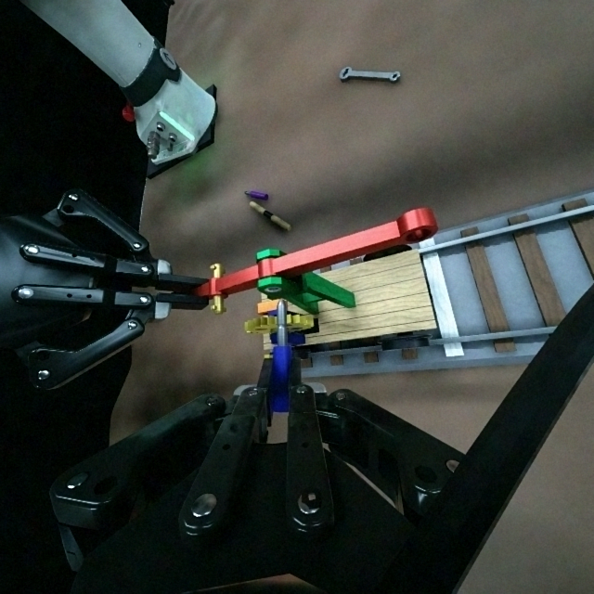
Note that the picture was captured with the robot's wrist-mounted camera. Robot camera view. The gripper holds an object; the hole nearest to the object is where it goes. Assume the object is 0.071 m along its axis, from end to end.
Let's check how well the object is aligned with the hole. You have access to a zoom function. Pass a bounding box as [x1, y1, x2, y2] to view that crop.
[230, 270, 330, 370]
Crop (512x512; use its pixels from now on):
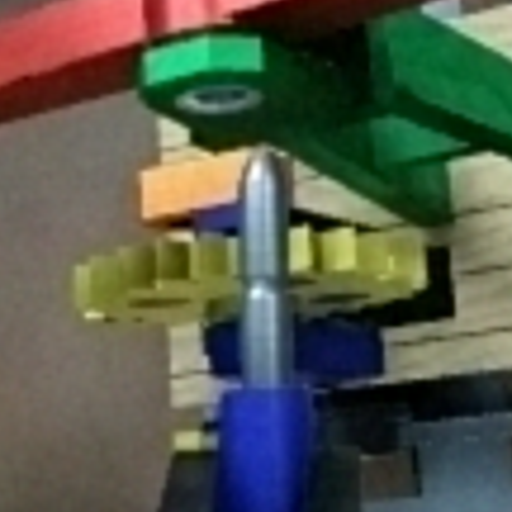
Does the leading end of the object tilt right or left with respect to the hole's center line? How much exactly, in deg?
Right, 3°
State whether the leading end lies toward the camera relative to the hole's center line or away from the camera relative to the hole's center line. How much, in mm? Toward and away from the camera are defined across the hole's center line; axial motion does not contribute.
Away, 2.7 mm
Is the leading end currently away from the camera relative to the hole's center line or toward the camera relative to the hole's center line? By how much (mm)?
Away, 2.7 mm
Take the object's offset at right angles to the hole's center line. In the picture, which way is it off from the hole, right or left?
right
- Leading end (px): (262, 158)
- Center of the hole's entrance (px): (219, 99)
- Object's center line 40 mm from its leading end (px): (268, 457)
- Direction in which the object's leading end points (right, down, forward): [-0.03, -0.97, 0.25]
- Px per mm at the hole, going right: 7.3
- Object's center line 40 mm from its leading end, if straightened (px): (284, 456)
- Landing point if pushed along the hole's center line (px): (258, 102)
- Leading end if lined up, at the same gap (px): (222, 156)
